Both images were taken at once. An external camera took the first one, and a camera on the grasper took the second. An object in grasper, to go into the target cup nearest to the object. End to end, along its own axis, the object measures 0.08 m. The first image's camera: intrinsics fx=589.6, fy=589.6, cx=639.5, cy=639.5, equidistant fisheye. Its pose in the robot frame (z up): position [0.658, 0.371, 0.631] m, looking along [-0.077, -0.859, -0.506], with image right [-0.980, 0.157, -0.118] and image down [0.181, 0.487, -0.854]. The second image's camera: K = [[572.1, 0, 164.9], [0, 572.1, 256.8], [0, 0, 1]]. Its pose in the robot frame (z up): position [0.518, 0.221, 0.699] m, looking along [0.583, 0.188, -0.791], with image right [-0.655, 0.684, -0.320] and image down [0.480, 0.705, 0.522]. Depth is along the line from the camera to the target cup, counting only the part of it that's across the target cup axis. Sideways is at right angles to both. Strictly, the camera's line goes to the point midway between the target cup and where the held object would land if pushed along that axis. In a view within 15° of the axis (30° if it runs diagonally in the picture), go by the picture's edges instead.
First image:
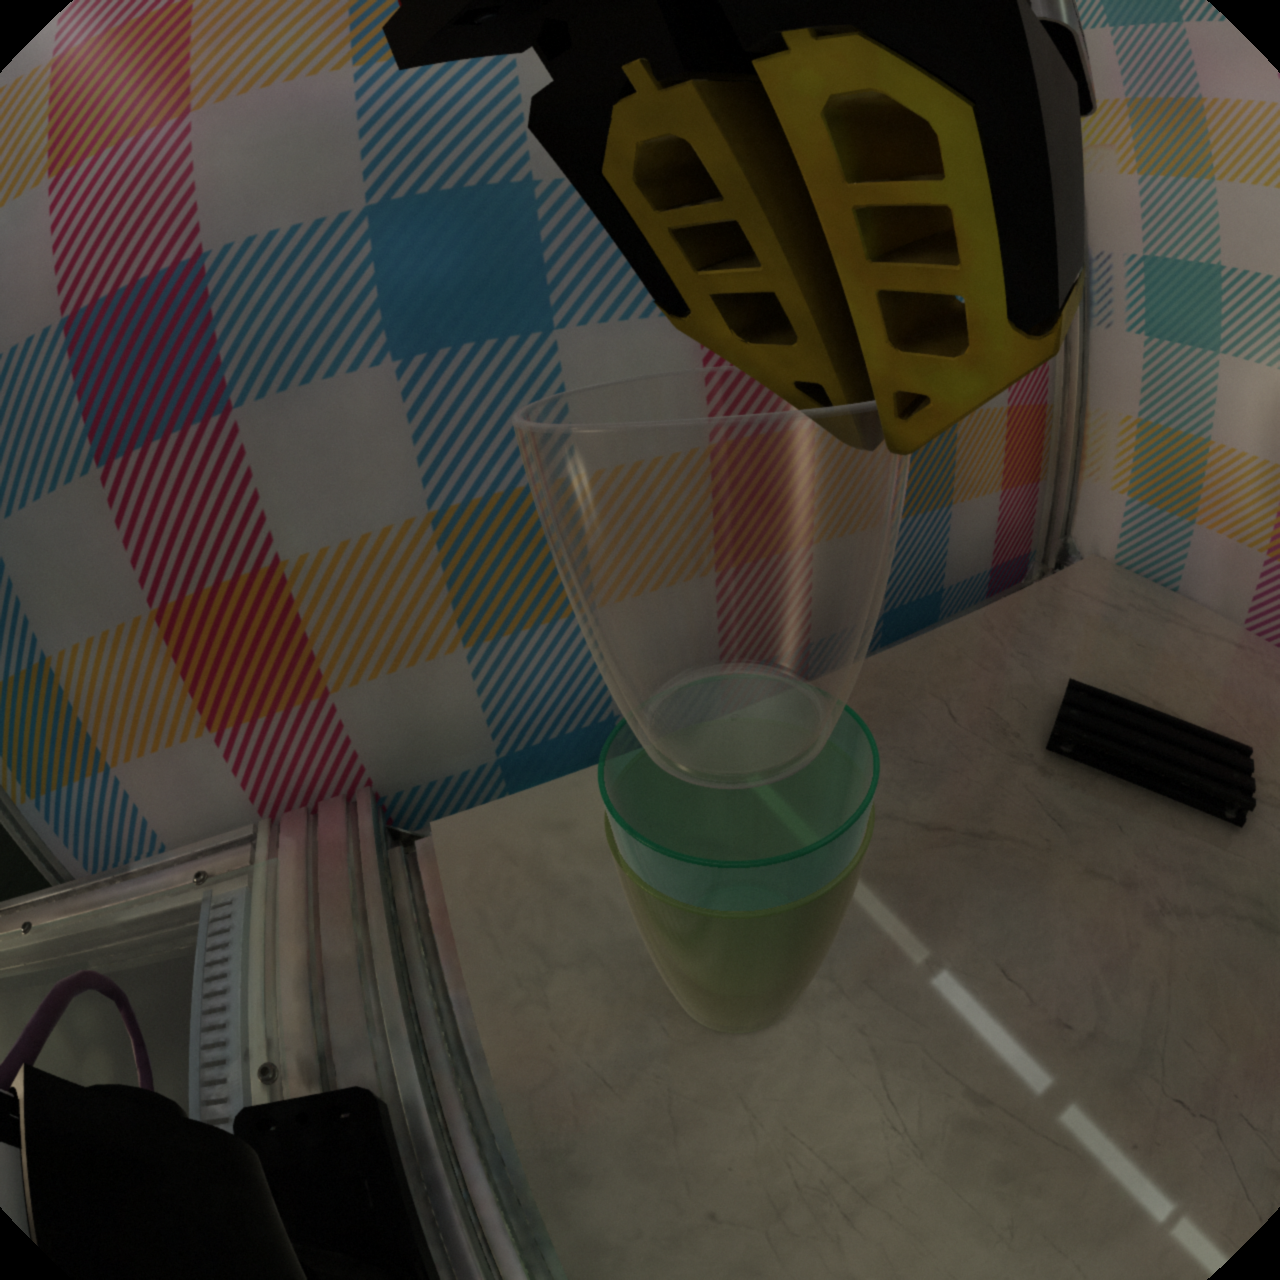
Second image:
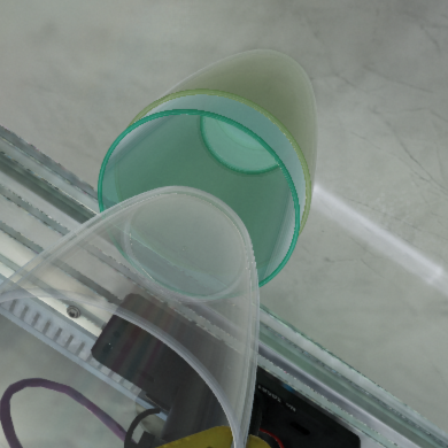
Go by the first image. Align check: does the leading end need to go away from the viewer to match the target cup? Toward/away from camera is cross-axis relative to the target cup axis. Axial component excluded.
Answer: Yes
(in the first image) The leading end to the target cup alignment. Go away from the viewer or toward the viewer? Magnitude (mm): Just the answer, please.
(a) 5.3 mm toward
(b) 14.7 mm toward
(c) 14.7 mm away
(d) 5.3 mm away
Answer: d
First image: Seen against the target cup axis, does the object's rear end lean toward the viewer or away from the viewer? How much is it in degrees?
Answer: 0°
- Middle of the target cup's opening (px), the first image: [738, 753]
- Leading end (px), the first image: [734, 722]
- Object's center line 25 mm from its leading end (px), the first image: [730, 635]
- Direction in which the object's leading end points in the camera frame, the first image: [0.13, 0.85, 0.51]
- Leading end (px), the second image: [186, 246]
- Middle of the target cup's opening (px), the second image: [193, 212]
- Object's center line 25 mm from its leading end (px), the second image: [162, 287]
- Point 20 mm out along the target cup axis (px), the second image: [176, 239]
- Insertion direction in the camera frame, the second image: [0.32, -0.52, 0.79]
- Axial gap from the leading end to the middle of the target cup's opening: 15.5 mm
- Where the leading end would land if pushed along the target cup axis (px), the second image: [198, 225]
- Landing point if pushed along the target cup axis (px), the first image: [736, 767]
